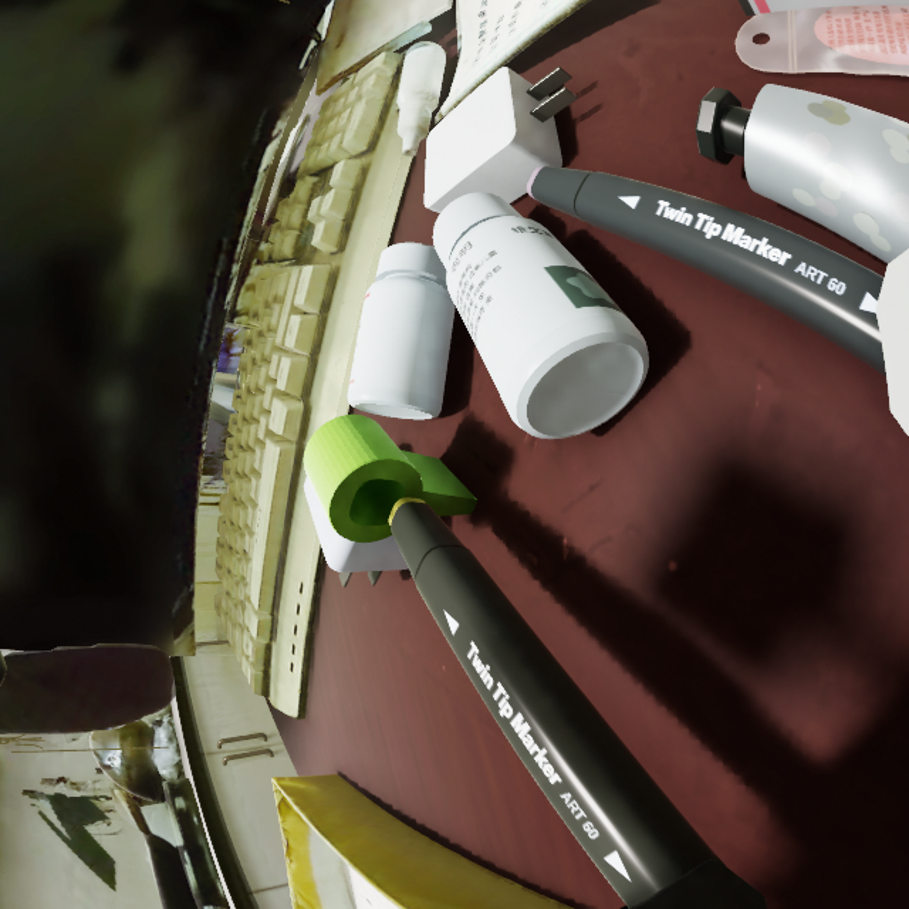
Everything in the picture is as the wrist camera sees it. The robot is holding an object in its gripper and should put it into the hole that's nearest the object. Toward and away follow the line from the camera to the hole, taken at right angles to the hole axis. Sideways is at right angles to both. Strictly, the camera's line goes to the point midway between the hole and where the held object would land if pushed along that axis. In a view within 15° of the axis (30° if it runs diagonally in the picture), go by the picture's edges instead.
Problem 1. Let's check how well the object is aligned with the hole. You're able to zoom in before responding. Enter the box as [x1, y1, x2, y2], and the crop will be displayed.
[310, 450, 510, 650]
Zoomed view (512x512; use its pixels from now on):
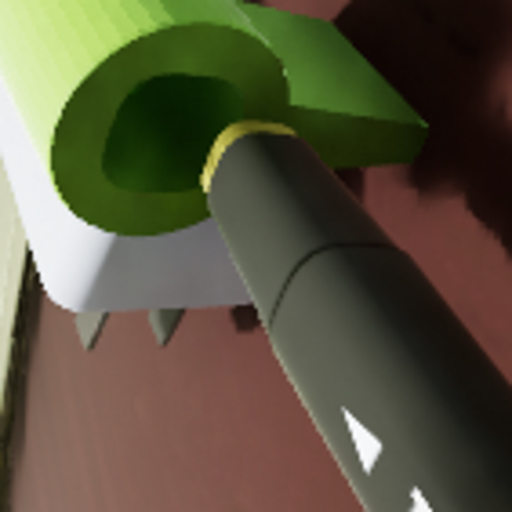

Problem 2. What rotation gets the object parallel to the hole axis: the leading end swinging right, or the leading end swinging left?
Left

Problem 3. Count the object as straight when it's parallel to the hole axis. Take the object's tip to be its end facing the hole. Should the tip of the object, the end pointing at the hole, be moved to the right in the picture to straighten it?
No

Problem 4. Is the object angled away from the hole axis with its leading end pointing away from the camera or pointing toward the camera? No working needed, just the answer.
Away

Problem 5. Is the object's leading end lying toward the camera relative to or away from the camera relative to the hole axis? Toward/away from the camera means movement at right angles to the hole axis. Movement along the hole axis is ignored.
Away

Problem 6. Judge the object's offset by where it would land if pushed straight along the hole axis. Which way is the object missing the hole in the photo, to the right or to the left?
It's missing it to the right.
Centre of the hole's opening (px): x=173, y=135
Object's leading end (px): x=248, y=159
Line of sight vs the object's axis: 41°
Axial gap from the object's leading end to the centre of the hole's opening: 0.12 cm
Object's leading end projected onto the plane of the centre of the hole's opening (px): x=244, y=153
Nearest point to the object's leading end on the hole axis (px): x=177, y=141
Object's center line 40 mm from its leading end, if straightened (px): x=432, y=404
